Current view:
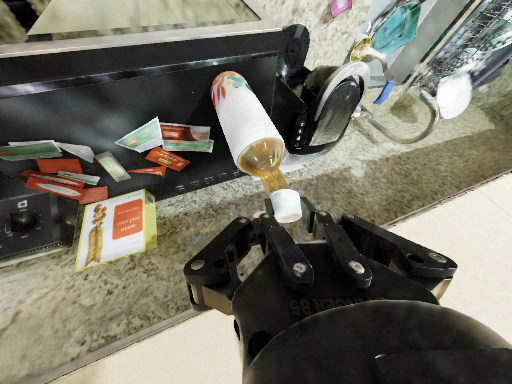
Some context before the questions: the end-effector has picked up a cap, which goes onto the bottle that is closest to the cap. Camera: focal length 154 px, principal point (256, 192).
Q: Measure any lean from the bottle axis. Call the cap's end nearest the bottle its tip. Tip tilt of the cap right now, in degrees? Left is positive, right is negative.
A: -19°
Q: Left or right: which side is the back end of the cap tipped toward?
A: Left
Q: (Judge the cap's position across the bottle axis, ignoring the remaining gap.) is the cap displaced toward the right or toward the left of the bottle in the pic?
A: toward the right
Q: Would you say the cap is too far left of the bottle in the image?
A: No
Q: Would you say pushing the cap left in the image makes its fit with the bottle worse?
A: No
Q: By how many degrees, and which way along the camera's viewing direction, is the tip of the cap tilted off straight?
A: 11° away from the camera
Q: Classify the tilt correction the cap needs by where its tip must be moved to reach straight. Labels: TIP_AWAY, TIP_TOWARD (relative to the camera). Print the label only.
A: TIP_TOWARD
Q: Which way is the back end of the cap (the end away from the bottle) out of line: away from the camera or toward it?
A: Toward it
